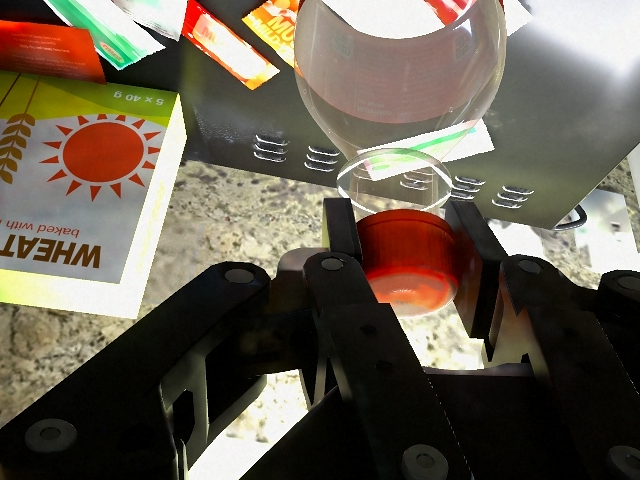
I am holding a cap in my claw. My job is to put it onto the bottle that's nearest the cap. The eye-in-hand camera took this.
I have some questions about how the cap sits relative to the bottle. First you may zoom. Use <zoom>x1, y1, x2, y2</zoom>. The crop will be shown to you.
<zoom>260, 70, 520, 330</zoom>
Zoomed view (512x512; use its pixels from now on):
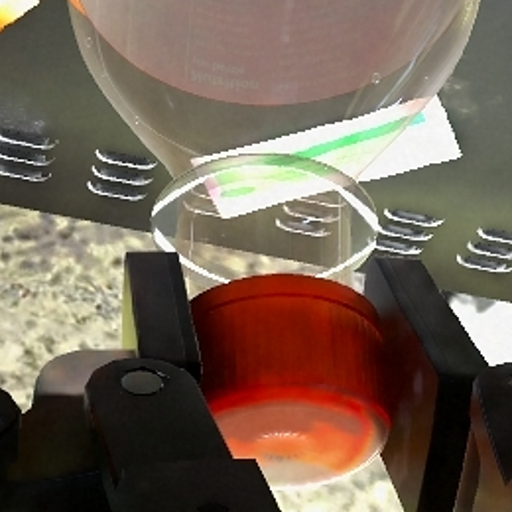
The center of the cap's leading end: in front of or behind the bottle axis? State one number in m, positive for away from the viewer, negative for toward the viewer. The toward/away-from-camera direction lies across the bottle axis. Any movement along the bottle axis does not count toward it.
0.000
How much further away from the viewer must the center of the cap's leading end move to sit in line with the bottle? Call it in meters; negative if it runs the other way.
0.000
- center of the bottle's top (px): (262, 235)
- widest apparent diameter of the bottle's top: 227 px
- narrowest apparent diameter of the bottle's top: 138 px
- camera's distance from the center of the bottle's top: 17.3 cm
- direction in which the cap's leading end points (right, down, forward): [0.01, -0.83, 0.55]
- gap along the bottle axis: 0.018 m
